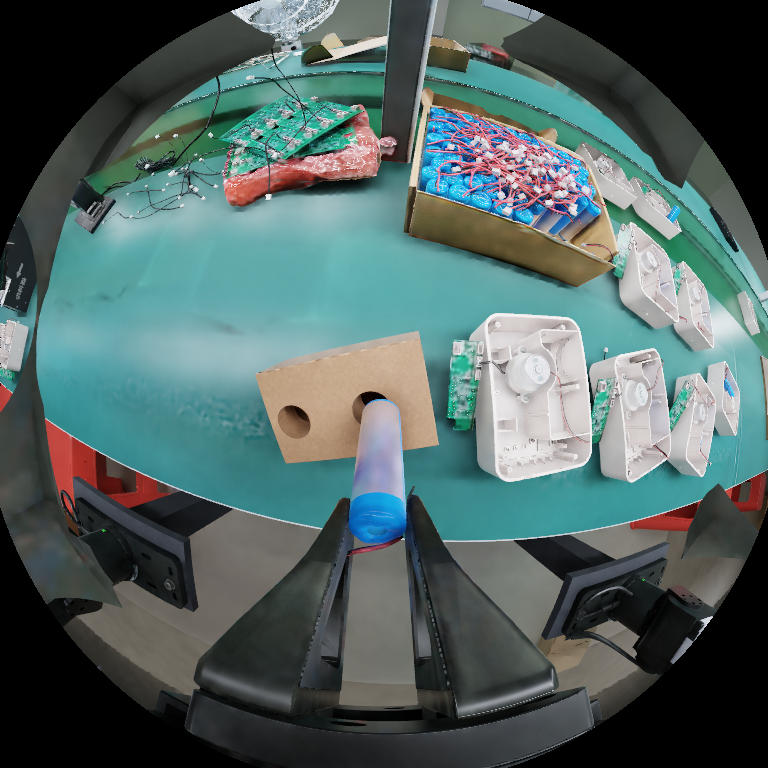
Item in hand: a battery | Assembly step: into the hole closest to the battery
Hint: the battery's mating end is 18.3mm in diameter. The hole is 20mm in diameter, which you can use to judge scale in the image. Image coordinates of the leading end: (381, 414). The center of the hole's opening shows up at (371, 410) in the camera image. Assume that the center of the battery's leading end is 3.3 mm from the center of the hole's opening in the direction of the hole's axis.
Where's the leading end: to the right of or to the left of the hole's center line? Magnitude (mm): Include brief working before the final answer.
Leading end at (381, 414), hole at (371, 410)
Gap along the axis ≈ 3.3 mm
Pushed straight in, it lands at (381, 411)
Its miss has a component of 10.1 px to the right
Scale that way ≈ 2.0 px/mm
Offset = 10.1 / 2.0 = 5.0 mm
Final answer: Right, 5.0 mm

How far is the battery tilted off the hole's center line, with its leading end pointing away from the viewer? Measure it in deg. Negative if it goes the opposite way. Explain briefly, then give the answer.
Leading end at (381, 414)
50 mm back along its center line: (378, 493)
If it were straight, that would be at (363, 470)
The difference has a component of 19.3 px away from the viewer
At about 2.34 px/mm, that's 19.3 / 2.34 = 8.2 mm
Its tail end leans asin(8.2 / 50) = 9° that way, so its leading end points toward the viewer
Final answer: -9

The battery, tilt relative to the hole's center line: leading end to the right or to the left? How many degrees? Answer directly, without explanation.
Left, 9°
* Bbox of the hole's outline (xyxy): [352, 391, 391, 428]
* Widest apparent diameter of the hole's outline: 40 px
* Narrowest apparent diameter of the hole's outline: 36 px
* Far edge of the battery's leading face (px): (375, 428)
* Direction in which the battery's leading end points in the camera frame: [0.01, -0.47, 0.89]
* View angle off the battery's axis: 34°
